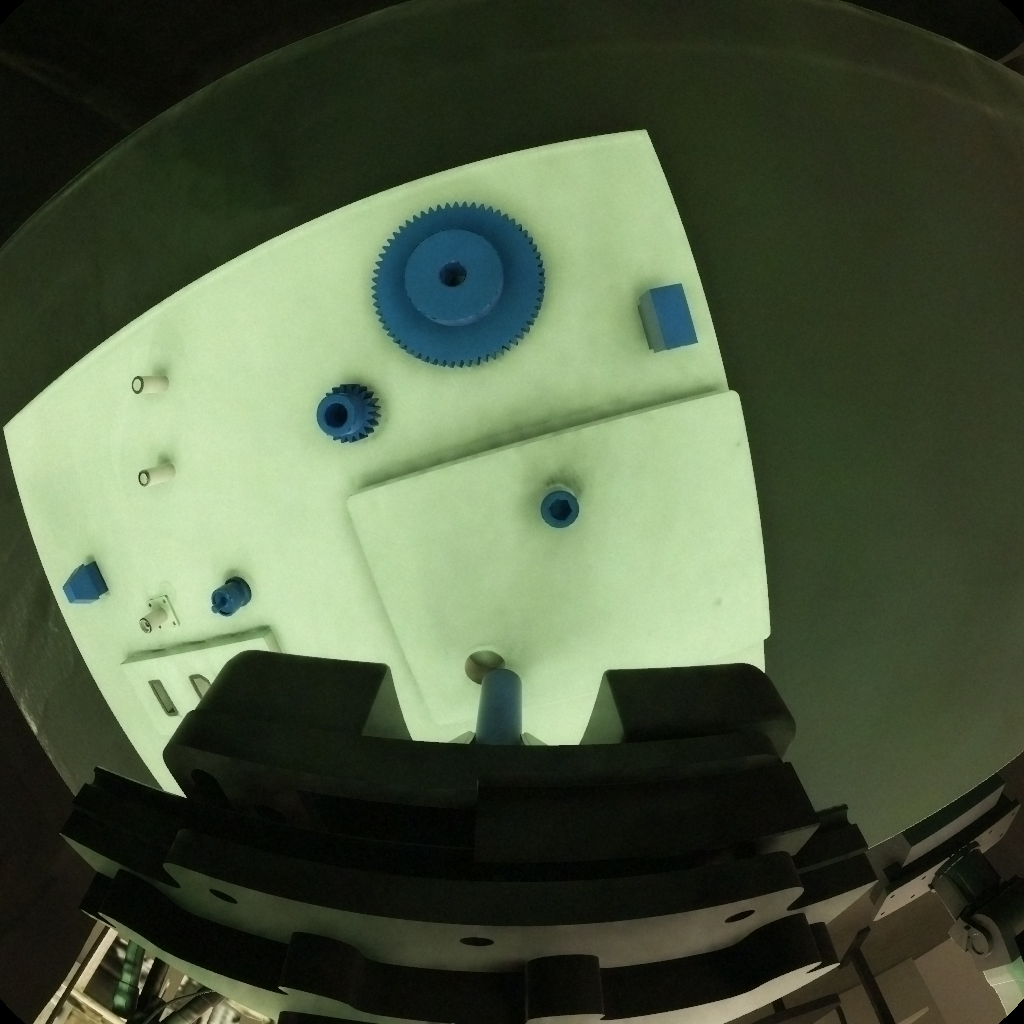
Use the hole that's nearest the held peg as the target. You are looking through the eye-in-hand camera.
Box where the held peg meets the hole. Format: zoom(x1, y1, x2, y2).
zoom(430, 640, 570, 780)
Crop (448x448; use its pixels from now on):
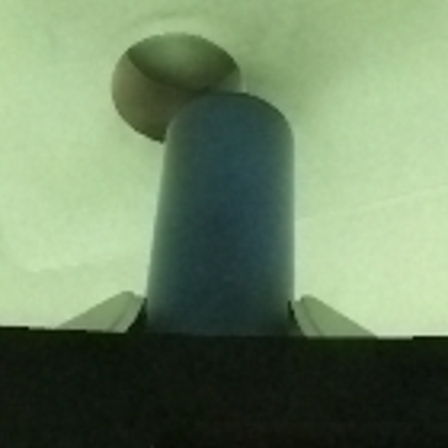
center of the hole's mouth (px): (177, 90)
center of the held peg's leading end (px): (230, 143)
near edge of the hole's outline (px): (182, 33)
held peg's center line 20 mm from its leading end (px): (224, 238)
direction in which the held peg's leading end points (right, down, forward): [0.02, -0.22, 0.97]
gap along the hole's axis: 5.7 mm
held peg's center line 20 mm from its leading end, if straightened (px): (223, 240)
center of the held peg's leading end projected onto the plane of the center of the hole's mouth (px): (231, 118)

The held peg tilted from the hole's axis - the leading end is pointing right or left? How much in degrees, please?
0°

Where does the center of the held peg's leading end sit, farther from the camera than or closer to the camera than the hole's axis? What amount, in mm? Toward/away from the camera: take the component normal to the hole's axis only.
3.4 mm farther

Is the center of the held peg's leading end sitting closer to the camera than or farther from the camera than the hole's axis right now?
farther

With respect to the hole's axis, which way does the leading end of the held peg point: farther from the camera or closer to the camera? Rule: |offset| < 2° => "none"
none

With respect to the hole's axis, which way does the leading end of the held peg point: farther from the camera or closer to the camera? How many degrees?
1° farther
